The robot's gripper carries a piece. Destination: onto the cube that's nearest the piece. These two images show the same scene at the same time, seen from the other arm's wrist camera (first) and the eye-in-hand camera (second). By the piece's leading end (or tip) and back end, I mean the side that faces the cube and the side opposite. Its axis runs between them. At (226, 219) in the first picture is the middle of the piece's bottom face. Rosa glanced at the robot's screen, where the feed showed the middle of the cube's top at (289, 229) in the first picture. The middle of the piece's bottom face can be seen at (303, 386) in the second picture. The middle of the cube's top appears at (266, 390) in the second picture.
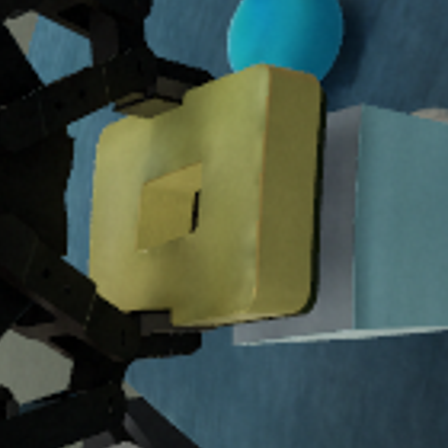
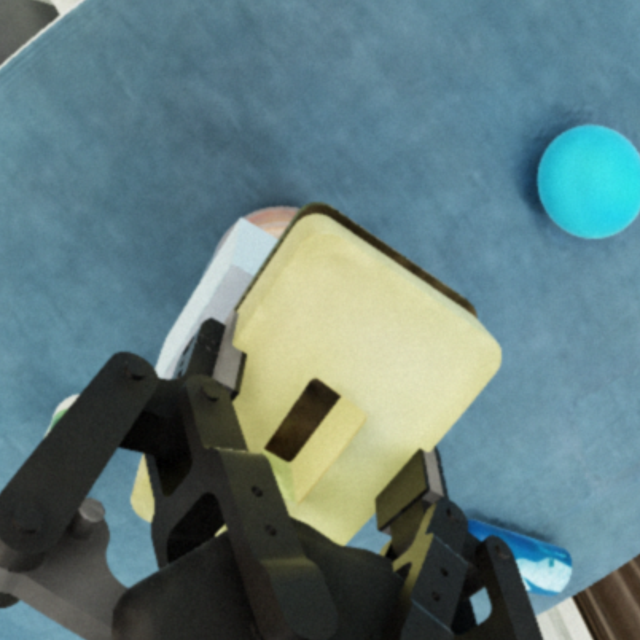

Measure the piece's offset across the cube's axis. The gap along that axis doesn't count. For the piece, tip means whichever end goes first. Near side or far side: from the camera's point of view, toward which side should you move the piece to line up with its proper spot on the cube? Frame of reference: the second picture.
Far side
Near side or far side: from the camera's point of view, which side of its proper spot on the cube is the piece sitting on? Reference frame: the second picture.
Near side
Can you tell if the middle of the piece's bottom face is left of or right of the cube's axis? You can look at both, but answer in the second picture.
Right
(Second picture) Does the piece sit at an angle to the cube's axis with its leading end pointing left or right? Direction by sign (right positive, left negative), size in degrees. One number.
0
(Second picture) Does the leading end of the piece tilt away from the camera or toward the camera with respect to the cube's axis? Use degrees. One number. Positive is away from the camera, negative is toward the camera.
0
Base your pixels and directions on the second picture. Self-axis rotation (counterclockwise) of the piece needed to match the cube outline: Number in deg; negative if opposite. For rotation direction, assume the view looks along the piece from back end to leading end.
+1
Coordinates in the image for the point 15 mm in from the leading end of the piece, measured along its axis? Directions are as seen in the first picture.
(191, 217)
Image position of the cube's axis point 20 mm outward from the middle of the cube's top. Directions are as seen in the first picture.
(244, 226)
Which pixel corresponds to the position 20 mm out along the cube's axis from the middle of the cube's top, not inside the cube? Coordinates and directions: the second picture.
(266, 419)
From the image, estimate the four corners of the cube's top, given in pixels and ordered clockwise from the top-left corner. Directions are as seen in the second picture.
(231, 261), (401, 359), (295, 494), (137, 415)
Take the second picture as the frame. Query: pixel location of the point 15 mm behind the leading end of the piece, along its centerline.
(306, 409)
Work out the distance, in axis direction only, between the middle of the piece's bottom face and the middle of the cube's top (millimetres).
17.0 mm
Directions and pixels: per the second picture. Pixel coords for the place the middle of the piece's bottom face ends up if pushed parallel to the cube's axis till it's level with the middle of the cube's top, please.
(300, 362)
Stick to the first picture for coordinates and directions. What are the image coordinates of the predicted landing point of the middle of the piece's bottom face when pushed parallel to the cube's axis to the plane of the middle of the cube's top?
(263, 221)
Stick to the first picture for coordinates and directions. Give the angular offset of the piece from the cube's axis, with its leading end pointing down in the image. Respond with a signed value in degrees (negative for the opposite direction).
0
